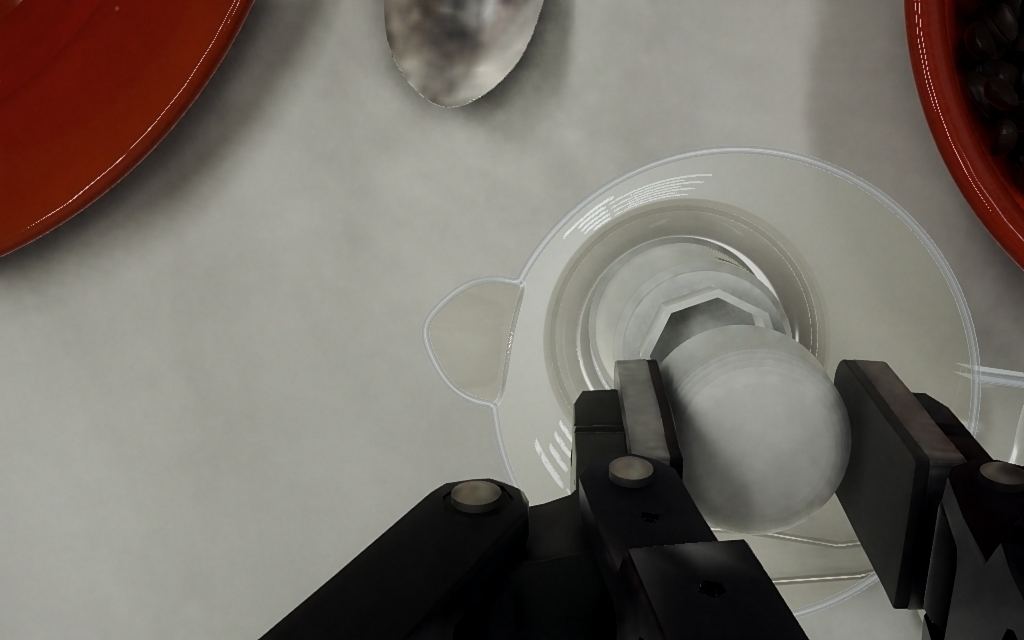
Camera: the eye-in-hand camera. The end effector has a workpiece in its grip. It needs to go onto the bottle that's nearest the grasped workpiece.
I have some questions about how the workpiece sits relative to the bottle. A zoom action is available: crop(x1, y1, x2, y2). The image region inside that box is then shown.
crop(520, 130, 930, 540)
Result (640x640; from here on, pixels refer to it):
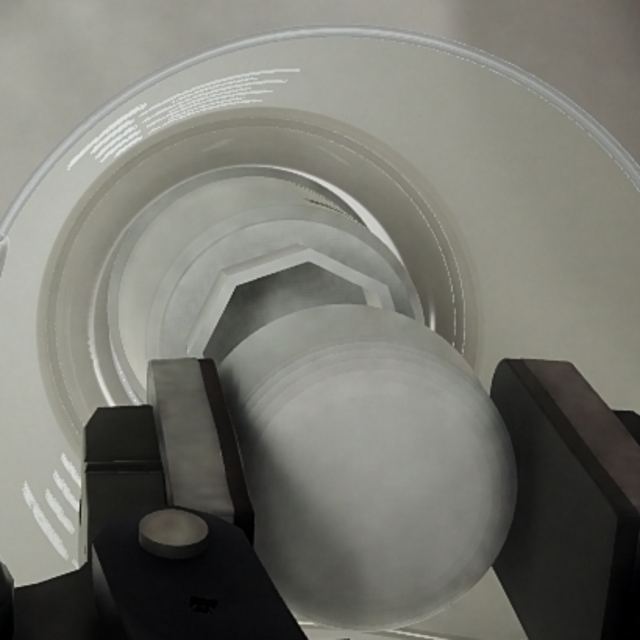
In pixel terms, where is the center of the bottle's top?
[301, 359]
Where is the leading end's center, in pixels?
[341, 457]
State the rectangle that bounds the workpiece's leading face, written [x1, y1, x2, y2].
[186, 304, 497, 606]
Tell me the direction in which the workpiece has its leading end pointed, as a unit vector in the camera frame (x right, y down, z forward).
[0.03, -0.13, 0.99]
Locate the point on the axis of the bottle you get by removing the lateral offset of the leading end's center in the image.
[332, 390]
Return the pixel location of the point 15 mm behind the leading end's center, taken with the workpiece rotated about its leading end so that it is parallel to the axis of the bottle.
[365, 486]
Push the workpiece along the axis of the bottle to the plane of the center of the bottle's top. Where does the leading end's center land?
[309, 417]
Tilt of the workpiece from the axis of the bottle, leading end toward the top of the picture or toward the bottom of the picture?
up
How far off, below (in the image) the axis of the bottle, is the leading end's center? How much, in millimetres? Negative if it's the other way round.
7
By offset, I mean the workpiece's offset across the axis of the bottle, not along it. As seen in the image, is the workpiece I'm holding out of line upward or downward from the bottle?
downward
